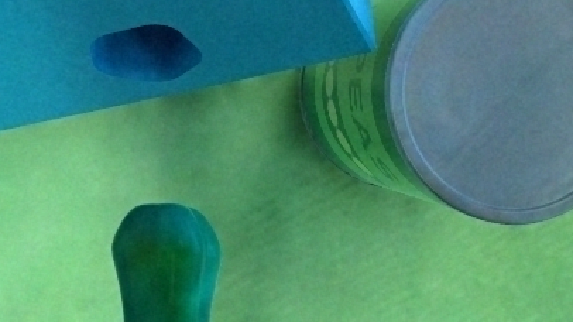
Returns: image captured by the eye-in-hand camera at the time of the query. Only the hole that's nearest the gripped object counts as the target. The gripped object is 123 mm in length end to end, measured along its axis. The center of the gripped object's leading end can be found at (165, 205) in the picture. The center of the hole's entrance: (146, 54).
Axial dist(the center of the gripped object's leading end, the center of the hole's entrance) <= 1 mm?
No
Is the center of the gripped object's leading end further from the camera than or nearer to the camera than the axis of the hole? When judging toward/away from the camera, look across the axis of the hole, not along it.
Further
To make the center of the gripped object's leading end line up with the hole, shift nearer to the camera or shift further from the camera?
Nearer
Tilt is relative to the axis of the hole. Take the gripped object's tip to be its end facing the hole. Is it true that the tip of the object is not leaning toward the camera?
No
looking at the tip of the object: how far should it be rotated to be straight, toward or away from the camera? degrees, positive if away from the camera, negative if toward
+12°
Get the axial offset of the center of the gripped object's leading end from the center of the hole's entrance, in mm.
24
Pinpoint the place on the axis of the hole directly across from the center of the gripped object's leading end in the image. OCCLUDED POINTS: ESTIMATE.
(144, 189)
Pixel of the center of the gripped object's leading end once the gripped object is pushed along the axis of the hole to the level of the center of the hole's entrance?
(165, 73)
